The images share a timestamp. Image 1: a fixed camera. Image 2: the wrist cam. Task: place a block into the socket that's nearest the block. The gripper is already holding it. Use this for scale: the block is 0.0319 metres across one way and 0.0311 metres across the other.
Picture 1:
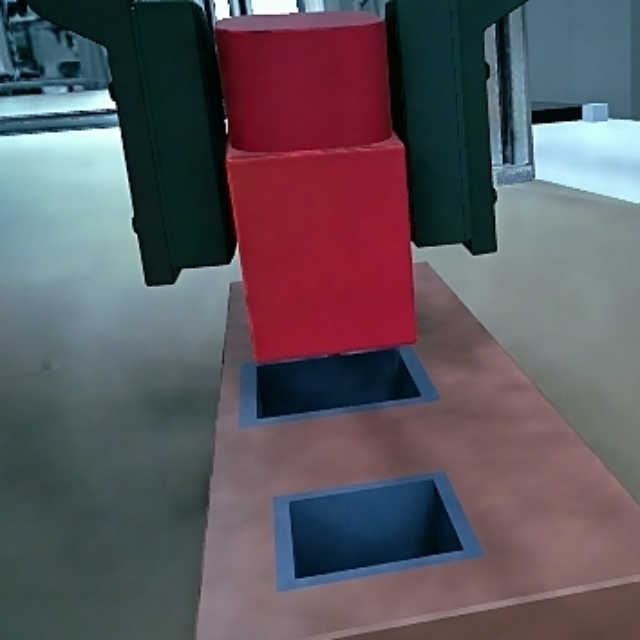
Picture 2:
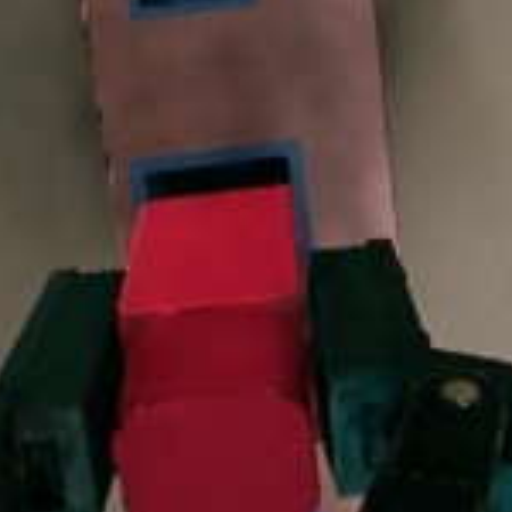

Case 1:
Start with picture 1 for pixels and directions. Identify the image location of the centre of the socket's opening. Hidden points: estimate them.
[333, 380]
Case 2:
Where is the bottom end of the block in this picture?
[330, 321]
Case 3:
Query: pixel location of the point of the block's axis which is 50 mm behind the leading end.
[304, 69]
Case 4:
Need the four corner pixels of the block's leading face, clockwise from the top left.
[253, 301], [393, 285], [418, 343], [255, 363]
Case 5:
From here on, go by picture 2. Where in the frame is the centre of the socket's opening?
[225, 233]
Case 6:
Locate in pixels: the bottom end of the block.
[226, 259]
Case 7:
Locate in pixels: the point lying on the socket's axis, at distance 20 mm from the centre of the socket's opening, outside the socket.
[221, 271]
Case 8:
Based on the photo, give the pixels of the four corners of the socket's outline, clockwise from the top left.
[144, 173], [287, 155], [303, 291], [165, 308]
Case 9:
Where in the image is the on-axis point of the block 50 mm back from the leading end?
[219, 432]
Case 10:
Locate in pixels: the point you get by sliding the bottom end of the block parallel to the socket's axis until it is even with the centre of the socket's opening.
[228, 234]
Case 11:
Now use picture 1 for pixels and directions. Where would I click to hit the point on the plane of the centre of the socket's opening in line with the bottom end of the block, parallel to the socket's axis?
[337, 380]
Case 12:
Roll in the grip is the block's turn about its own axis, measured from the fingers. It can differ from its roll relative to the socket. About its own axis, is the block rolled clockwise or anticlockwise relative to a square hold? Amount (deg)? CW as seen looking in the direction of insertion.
anticlockwise, 1°
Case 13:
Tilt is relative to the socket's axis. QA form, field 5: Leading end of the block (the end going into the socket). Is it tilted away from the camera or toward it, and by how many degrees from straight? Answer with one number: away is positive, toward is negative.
8°
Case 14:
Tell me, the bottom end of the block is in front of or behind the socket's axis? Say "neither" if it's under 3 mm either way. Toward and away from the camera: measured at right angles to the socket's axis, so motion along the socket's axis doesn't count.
neither
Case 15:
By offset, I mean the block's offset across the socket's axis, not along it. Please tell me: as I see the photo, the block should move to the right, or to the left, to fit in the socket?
To the left
